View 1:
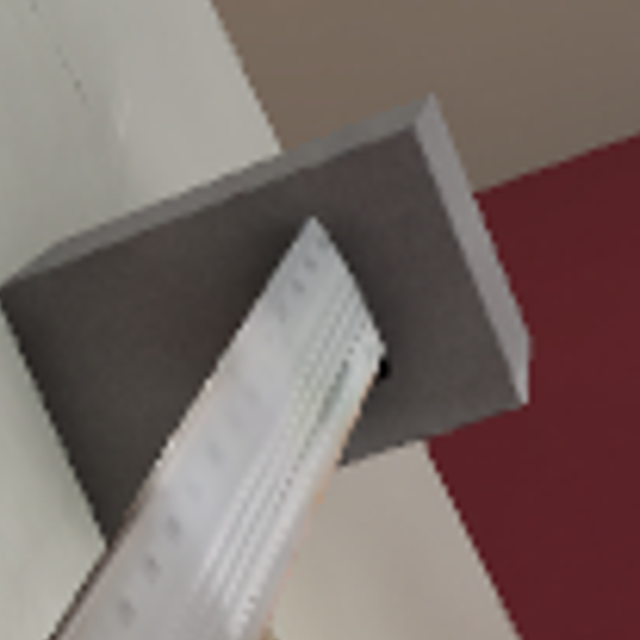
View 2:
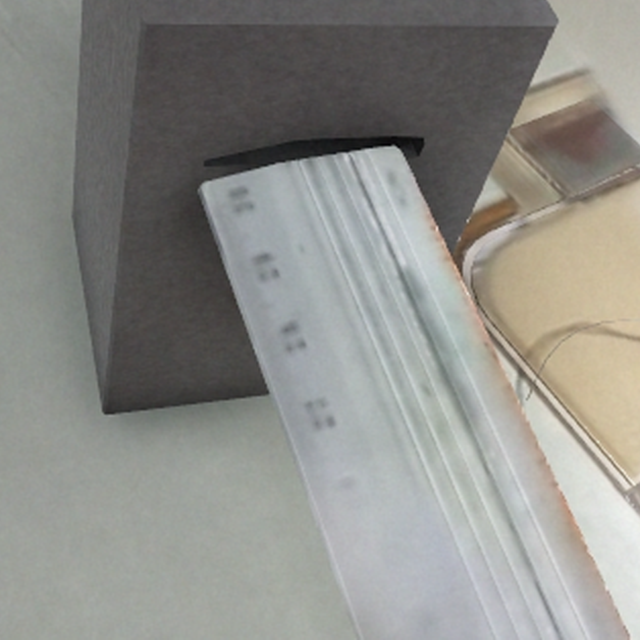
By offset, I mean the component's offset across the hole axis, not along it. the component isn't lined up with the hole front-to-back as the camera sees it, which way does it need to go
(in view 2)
back, away from the camera

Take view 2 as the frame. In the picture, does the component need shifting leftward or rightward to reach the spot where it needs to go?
It needs shifting rightward.

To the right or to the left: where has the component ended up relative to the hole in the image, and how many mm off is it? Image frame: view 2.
To the left, 2.6 mm

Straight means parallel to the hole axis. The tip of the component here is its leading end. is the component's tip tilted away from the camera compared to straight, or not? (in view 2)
no

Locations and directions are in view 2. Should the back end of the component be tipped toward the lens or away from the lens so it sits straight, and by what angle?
Toward the lens, 10°

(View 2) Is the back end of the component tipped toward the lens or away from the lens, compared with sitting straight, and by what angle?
Away from the lens, 10°

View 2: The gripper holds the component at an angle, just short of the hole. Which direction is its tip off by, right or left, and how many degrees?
Left, 3 degrees

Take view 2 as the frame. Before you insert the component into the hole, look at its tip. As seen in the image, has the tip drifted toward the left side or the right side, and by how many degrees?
The left side, 3 degrees
